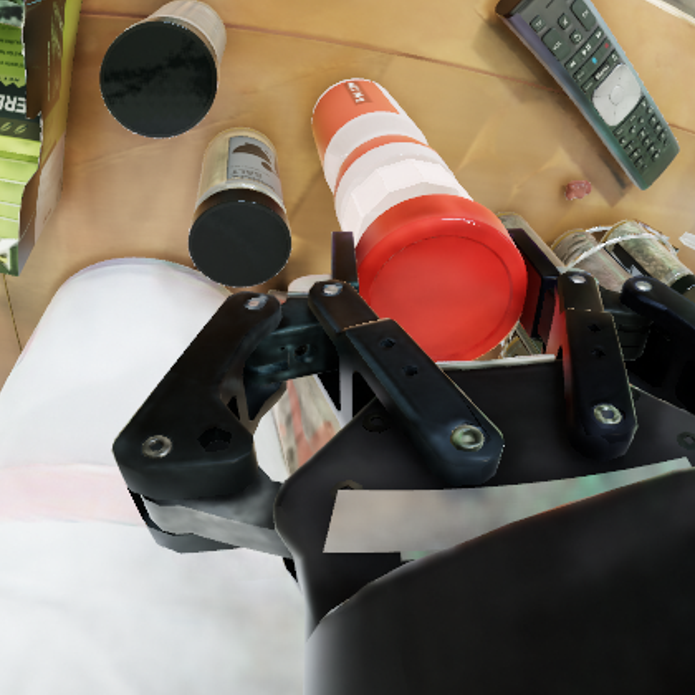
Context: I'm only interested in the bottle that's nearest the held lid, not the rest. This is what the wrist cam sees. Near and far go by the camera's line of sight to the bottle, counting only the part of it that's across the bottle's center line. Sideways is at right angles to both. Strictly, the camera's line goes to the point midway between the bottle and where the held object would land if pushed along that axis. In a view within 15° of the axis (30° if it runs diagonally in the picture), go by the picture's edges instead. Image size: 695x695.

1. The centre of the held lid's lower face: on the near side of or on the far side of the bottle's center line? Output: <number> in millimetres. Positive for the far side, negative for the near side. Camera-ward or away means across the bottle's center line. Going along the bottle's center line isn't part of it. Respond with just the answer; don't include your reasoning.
1.9
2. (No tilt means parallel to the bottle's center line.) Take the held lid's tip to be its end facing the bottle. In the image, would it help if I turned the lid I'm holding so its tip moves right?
No
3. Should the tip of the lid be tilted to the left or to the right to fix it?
The tip should be tilted to the left.
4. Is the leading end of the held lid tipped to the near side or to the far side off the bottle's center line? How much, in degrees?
13.4° to the far side
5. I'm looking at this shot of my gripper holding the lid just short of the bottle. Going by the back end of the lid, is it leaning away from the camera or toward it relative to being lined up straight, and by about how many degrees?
Toward the camera, 13.4°
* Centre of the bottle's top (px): (417, 239)
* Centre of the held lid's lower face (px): (433, 270)
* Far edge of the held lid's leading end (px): (463, 330)
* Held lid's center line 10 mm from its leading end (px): (437, 286)
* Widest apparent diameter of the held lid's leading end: 164 px
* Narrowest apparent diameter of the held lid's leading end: 141 px
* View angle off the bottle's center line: 38.5°
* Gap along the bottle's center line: 16.2 mm
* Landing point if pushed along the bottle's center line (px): (418, 244)
